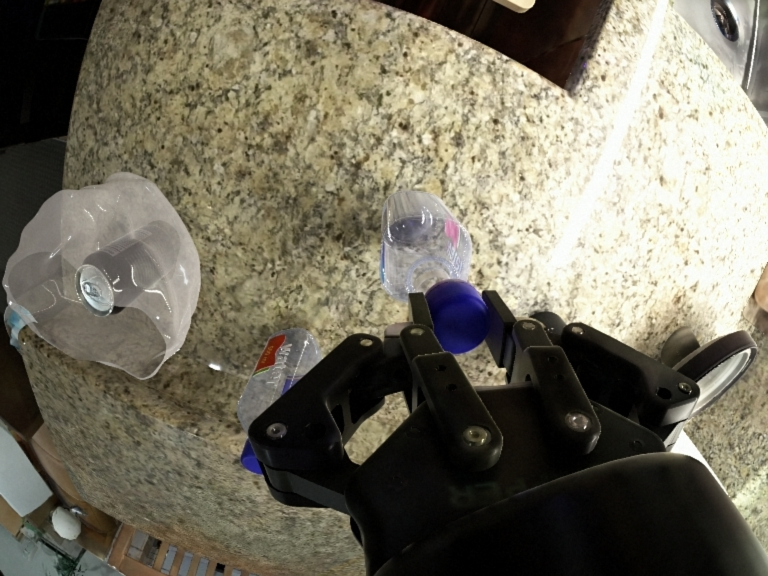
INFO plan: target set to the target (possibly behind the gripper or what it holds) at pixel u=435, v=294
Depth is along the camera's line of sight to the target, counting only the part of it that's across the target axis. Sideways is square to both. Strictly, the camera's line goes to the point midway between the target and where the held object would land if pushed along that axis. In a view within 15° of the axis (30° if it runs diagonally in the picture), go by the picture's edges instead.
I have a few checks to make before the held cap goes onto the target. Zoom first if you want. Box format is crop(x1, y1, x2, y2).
crop(370, 240, 500, 370)
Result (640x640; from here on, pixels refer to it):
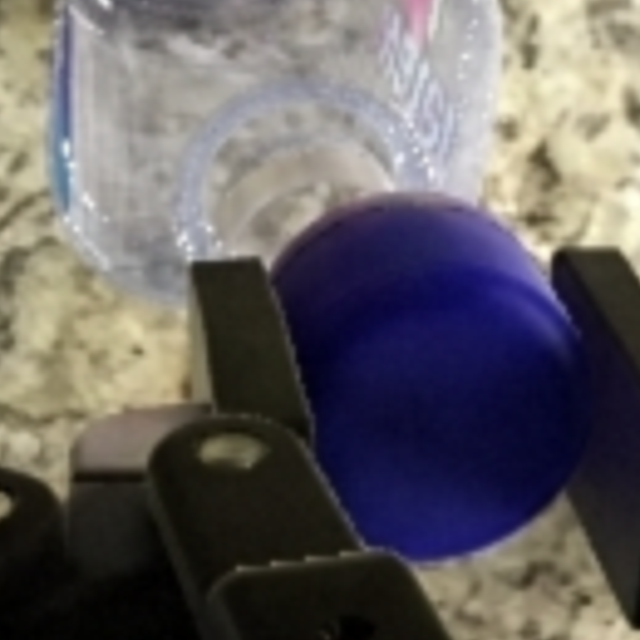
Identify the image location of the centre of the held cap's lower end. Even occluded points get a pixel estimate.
[399, 334]
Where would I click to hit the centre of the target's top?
[324, 270]
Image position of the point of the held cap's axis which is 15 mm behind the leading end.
[426, 399]
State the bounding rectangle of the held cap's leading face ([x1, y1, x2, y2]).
[246, 189, 547, 469]
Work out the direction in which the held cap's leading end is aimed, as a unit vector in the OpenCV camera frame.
[0.00, -0.35, 0.94]
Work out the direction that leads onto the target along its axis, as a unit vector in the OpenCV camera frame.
[0.00, -0.42, 0.91]
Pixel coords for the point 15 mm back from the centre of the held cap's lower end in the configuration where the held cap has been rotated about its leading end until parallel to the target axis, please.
[427, 410]
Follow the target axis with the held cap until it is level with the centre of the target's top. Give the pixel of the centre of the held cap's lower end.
[362, 236]
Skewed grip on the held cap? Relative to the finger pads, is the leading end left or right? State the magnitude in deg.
0°
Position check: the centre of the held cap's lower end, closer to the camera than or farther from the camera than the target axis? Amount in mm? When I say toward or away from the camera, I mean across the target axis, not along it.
3 mm closer
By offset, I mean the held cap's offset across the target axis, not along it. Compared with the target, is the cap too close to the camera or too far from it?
Too close
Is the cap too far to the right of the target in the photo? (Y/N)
Y
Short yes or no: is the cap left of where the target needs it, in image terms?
No
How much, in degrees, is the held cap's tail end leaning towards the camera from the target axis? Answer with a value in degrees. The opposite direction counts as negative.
4
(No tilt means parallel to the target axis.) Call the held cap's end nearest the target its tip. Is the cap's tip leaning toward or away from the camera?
It's leaning away from the camera.
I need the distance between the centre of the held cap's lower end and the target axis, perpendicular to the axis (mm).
6
